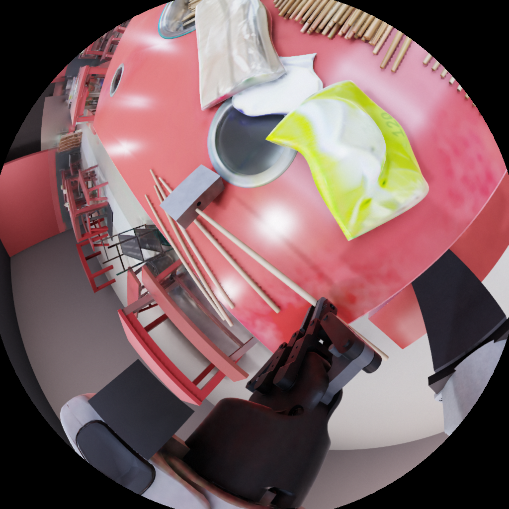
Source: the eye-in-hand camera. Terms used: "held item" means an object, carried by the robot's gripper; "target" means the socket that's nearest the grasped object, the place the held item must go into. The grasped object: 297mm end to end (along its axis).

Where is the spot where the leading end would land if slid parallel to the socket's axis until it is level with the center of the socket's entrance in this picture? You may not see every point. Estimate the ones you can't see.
(195, 208)
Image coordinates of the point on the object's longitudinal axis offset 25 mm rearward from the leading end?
(211, 221)
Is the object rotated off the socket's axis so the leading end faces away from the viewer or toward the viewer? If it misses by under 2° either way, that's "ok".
Toward
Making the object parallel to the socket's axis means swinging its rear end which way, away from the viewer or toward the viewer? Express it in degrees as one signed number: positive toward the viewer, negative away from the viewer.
+6
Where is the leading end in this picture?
(196, 209)
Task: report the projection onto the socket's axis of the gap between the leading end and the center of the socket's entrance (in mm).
2.2
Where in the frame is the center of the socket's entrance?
(198, 203)
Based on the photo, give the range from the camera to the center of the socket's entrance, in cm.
21.6 cm
